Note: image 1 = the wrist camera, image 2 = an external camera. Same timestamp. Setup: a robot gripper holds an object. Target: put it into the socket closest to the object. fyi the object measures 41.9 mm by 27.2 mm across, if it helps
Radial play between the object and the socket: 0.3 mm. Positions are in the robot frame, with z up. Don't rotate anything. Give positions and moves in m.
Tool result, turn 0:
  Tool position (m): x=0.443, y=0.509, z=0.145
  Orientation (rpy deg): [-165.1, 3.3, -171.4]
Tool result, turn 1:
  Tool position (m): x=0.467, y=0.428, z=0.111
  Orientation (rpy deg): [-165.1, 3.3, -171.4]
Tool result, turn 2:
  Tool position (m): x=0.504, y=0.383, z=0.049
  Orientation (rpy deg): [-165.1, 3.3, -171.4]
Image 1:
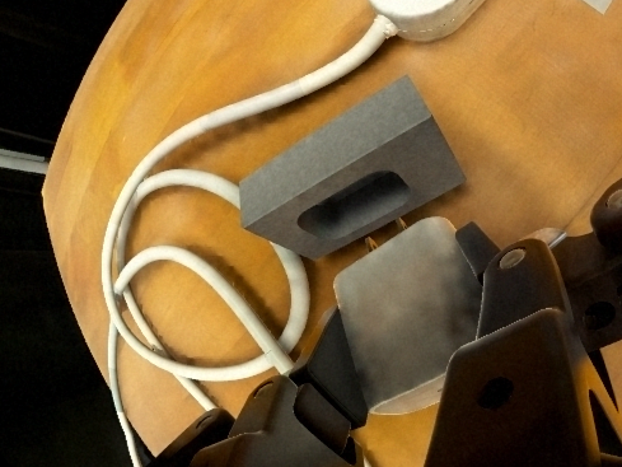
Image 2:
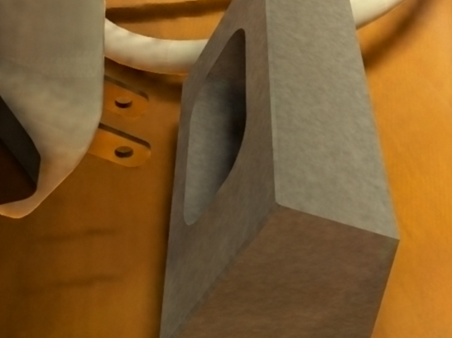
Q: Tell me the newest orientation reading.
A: [-165.1, 3.3, -171.4]

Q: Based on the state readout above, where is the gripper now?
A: x=0.504, y=0.383, z=0.049
